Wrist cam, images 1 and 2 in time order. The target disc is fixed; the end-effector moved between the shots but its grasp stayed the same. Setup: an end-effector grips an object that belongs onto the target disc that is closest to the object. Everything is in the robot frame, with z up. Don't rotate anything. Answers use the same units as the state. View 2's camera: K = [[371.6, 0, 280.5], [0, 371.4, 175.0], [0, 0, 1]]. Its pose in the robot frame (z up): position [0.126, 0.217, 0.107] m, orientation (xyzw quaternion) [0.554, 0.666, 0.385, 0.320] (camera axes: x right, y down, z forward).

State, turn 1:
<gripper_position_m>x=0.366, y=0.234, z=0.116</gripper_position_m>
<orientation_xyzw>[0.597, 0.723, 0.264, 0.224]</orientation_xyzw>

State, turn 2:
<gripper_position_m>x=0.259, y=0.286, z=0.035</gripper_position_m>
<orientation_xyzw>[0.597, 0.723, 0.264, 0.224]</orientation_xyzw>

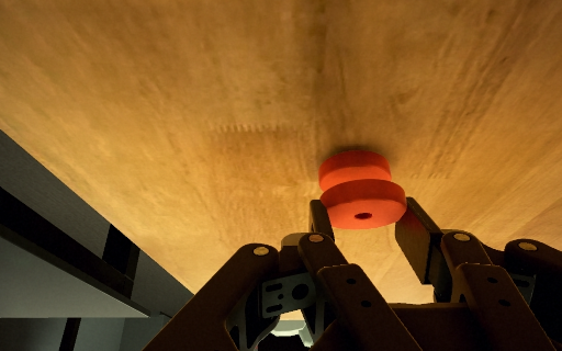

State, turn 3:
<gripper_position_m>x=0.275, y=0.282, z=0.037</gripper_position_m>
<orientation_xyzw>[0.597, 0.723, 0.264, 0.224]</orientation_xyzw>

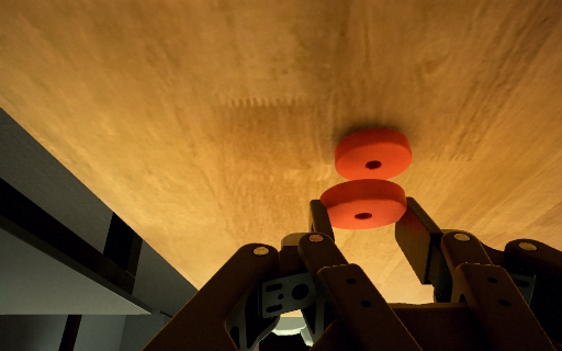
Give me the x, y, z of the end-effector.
x=0.275, y=0.282, z=0.037
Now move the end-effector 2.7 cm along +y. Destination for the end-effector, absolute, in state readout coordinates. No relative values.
x=0.275, y=0.309, z=0.037
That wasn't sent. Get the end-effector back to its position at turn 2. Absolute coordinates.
x=0.259, y=0.286, z=0.035
